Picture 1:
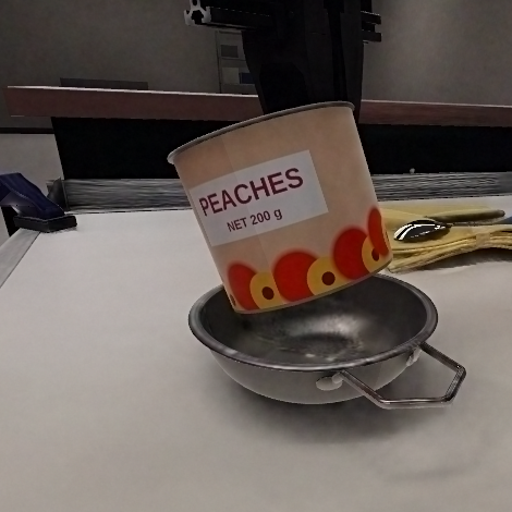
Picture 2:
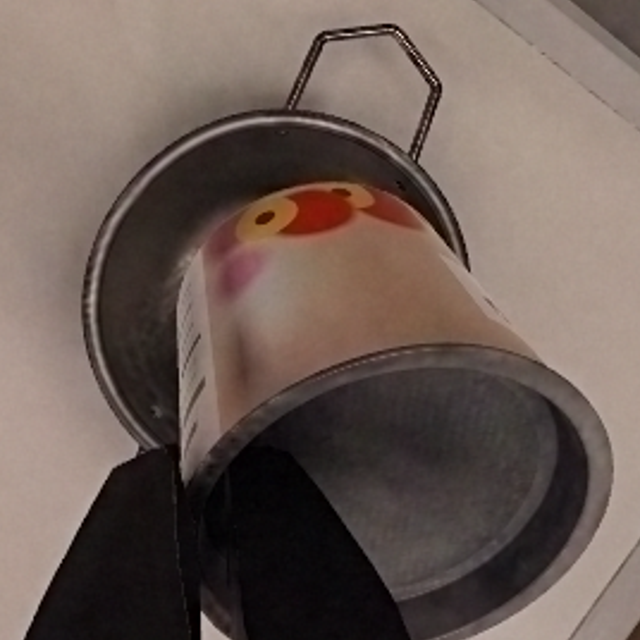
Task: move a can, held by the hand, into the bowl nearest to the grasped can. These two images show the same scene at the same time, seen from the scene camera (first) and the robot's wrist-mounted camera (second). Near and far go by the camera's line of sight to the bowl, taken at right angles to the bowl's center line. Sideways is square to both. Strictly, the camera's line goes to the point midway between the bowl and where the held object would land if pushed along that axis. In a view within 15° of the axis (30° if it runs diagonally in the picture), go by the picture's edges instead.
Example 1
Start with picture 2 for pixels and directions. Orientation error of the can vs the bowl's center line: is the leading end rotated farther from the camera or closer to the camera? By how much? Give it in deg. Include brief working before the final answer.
Leading end at (316, 306)
50 mm back along its center line: (387, 496)
If it were straight, that would be at (375, 397)
The difference has a component of 103.4 px farther from the camera
At about 6.27 px/mm, that's 103.4 / 6.27 = 16.5 mm
Its back end leans asin(16.5 / 50) = 19° that way, so its leading end points closer to the camera
=> Closer, 19°
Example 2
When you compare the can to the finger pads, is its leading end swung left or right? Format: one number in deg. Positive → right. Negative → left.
0
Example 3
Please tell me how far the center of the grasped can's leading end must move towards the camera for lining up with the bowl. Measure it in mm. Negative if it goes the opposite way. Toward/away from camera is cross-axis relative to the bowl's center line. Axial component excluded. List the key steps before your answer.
Picture 2: leading end at (316, 306), bowl at (282, 306)
Picture 1: leading end at (314, 280), bowl at (317, 305)
Let g be the gap along the axis, d the offset away from picture 2's camera, and s the offset to the right in picture 2
s ≈ 7.0 mm
In picture 2 it looks 3.2 mm out along the axis: 0.3 g + 0.95 d - 0.07 s = 3.2
In picture 1 it looks 9.4 mm out along the axis: 0.91 g + 0.06 d - 0.4 s = 9.4
Solving: g = 13.4 mm, d = -0.4 mm
=> -0.4
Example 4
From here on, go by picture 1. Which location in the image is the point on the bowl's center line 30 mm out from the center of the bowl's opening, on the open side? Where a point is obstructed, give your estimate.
(316, 233)
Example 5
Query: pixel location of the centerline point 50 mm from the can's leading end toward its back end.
(269, 148)
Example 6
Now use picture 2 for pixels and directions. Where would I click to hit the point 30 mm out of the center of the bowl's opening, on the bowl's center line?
(301, 346)
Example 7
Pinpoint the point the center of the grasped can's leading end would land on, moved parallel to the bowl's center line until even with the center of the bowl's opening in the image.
(306, 291)
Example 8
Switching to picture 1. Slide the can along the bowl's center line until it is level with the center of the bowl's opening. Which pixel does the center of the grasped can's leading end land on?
(314, 312)
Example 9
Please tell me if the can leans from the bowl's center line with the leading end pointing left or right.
Right
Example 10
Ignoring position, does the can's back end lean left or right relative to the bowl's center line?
Left
